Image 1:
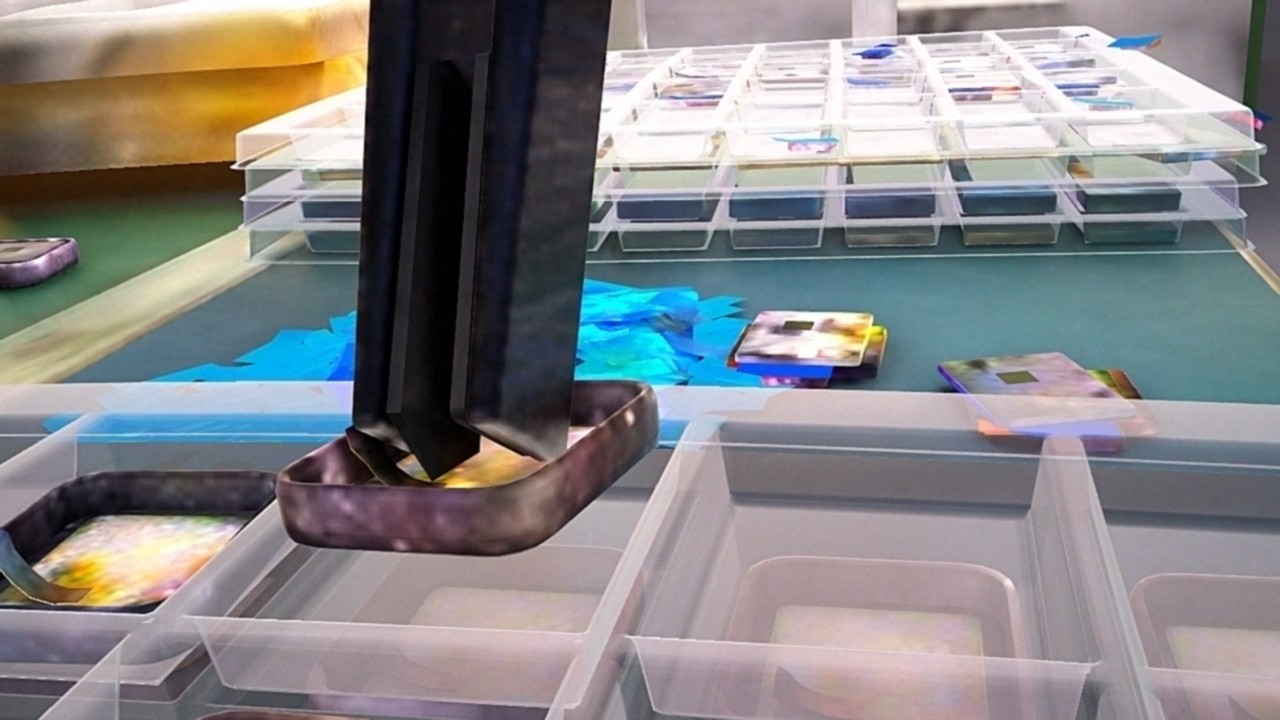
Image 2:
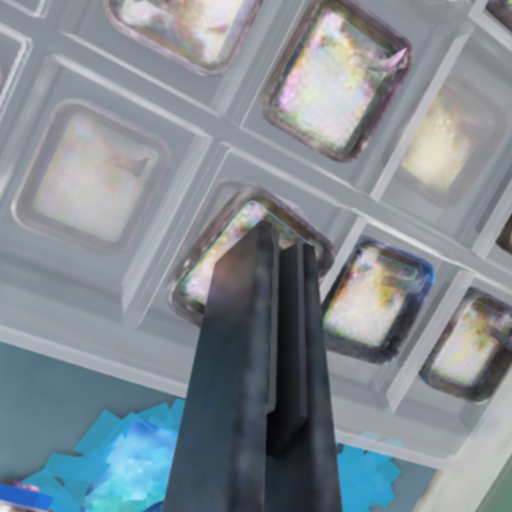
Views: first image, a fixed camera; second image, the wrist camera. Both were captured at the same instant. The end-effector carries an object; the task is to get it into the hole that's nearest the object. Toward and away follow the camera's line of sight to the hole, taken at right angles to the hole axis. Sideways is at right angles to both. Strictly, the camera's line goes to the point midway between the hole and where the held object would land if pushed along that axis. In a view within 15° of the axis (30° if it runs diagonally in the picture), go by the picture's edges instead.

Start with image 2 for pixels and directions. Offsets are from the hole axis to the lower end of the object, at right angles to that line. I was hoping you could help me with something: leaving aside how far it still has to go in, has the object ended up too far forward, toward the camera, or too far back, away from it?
forward

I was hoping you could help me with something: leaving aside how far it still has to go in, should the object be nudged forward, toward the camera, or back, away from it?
back

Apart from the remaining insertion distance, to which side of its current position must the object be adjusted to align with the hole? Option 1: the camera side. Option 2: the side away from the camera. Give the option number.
2

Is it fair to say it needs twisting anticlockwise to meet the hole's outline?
Yes

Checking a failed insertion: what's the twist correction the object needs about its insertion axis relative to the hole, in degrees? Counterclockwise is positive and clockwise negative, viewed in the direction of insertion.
11.3°

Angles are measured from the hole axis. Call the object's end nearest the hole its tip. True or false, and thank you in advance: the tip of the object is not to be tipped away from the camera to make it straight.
False

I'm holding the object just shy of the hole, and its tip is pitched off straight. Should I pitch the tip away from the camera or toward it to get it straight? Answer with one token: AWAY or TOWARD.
AWAY

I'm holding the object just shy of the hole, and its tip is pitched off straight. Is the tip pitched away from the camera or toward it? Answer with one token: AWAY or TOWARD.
TOWARD
